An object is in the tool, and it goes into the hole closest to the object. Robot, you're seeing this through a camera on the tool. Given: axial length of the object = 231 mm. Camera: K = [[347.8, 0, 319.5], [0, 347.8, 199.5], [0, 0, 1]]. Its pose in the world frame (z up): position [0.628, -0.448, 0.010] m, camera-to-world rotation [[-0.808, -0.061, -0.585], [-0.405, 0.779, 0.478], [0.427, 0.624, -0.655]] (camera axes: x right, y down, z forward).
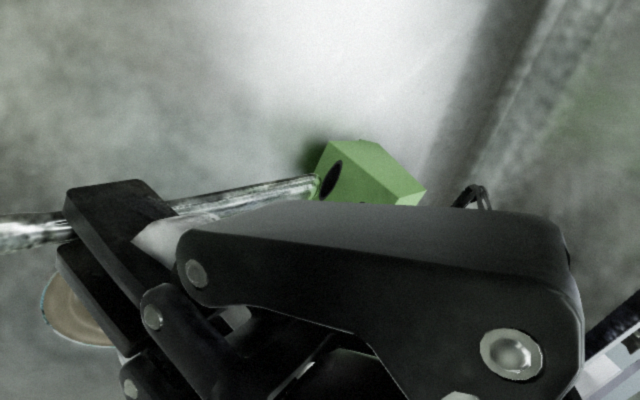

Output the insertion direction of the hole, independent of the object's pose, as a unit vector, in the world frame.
[-0.95, 0.00, -0.31]
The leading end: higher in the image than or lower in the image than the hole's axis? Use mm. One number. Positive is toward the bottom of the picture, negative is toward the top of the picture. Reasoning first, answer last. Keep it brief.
Leading end at (318, 190), hole at (330, 181)
Gap along the axis ≈ 16.4 mm
Pushed straight in, it lands at (337, 187)
Its miss has a component of 7.1 px toward the bottom of the picture
Scale that way ≈ 1.82 px/mm
Offset = 7.1 / 1.82 = 3.9 mm
Answer: 3.9
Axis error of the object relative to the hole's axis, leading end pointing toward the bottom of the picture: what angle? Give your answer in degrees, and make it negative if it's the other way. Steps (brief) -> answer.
Leading end at (318, 190)
50 mm back along its center line: (239, 202)
If it were straight, that would be at (238, 205)
The difference has a component of 2.6 px toward the top of the picture
At about 2.49 px/mm, that's 2.6 / 2.49 = 1.0 mm
Its tail end leans asin(1.0 / 50) = 1° that way, so its leading end points toward the bottom of the picture
Answer: 1
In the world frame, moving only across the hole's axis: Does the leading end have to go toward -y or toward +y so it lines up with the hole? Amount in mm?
0.0 mm
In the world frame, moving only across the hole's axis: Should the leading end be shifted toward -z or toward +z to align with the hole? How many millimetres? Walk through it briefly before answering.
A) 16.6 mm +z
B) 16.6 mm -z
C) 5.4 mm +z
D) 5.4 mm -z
Move toward the bottom of the picture ≈ -3.9 mm, along [-0.22, 0.72, 0.66]
Move further from the camera ≈ 4.1 mm, along [0.23, 0.70, -0.68]
z: -3.9 × 0.66 + 4.1 × -0.68 = -5.4 mm
Answer: D
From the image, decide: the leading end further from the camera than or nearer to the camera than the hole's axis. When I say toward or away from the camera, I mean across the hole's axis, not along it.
nearer
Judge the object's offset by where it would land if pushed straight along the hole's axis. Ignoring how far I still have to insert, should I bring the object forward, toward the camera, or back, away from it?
I should bring it back.
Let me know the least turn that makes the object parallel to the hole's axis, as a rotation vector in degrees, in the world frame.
[0, 0, 1]
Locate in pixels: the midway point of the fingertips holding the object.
(99, 219)
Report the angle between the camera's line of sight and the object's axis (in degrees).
40
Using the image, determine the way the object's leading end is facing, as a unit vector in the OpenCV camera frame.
[0.63, -0.12, 0.77]
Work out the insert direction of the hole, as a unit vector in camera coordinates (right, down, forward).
[0.63, -0.14, 0.76]
